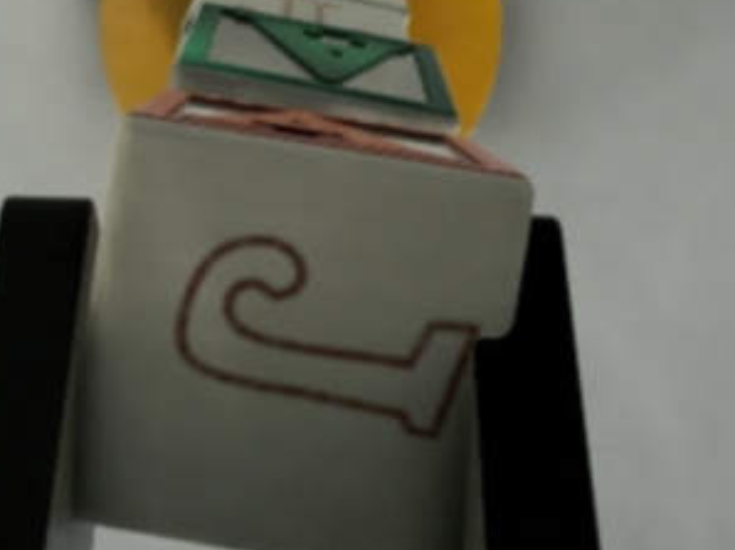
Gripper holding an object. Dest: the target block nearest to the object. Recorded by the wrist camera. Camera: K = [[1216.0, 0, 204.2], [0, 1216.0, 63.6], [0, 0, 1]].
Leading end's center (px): (290, 267)
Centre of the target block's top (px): (288, 227)
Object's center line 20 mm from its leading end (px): (292, 319)
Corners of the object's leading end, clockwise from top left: (159, 87), (474, 137), (421, 449), (111, 394)
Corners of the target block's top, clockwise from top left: (170, 60), (466, 118), (400, 385), (123, 328)
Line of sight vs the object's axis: 12°
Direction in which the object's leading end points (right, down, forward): [0.06, -0.04, 1.00]
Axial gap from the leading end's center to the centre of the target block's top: 10.5 mm
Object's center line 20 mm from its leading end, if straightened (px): (284, 373)
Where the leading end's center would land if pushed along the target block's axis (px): (293, 225)
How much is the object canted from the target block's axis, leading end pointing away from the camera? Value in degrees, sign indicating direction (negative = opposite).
13
